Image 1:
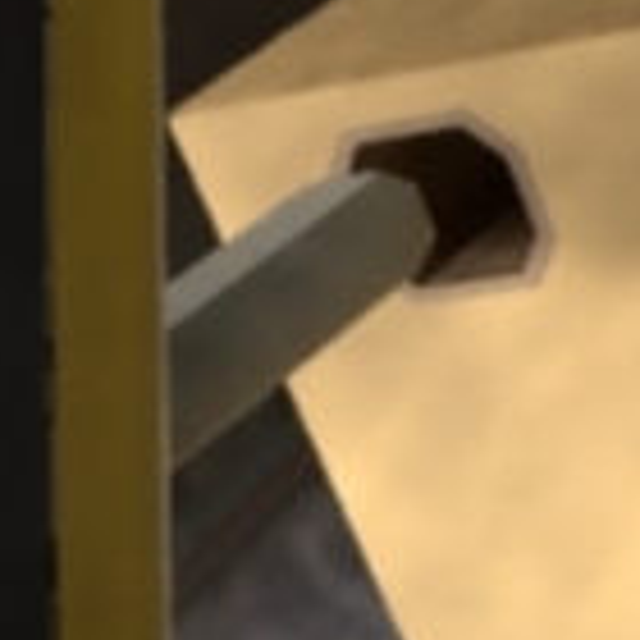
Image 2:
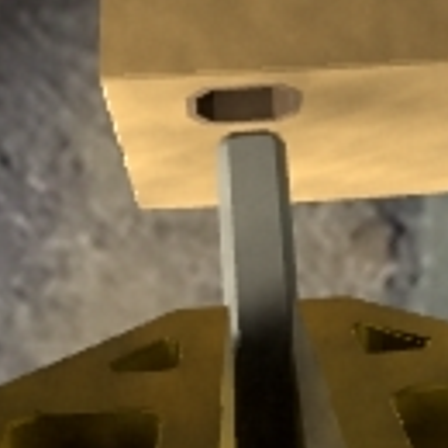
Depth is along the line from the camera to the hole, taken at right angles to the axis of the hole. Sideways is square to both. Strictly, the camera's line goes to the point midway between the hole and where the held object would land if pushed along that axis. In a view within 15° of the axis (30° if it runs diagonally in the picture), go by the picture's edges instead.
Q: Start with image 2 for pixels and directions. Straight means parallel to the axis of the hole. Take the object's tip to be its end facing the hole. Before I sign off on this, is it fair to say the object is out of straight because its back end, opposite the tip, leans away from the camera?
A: No
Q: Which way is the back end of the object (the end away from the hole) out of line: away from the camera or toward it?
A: Toward it
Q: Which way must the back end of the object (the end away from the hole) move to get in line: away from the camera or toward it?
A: Away from the camera
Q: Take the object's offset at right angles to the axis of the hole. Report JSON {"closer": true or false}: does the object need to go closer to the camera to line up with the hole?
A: {"closer": false}
